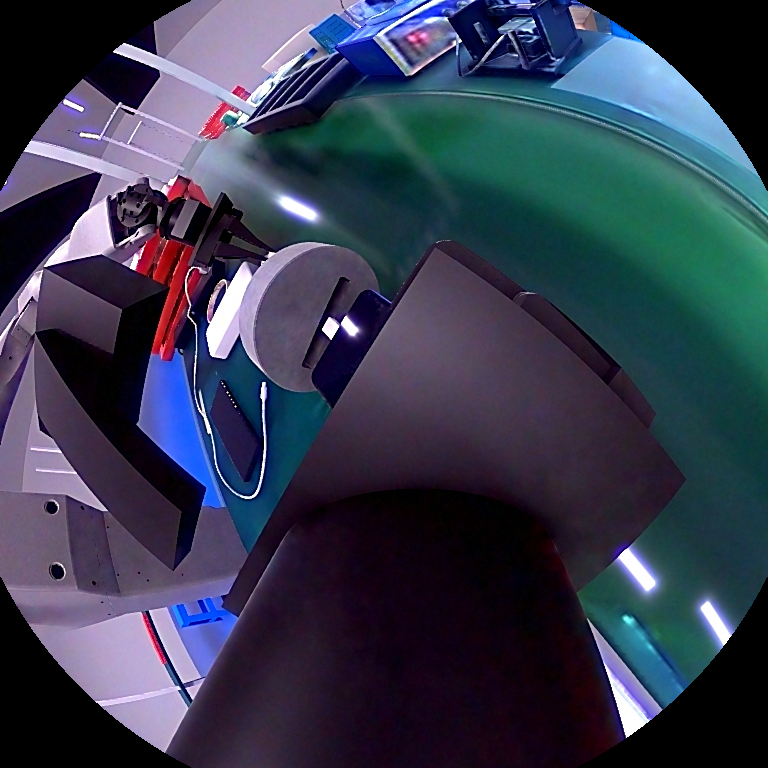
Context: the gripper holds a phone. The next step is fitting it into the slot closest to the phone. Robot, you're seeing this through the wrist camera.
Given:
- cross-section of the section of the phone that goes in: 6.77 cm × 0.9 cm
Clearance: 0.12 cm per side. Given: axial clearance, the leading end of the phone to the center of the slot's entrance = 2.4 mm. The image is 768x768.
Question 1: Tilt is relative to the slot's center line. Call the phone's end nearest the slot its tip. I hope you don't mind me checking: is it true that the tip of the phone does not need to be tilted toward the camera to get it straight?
No
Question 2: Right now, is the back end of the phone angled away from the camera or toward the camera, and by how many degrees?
Toward the camera, 3 degrees
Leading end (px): (327, 324)
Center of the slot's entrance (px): (325, 323)
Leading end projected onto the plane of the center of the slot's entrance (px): (325, 323)
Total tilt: 11°
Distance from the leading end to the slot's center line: 0 mm
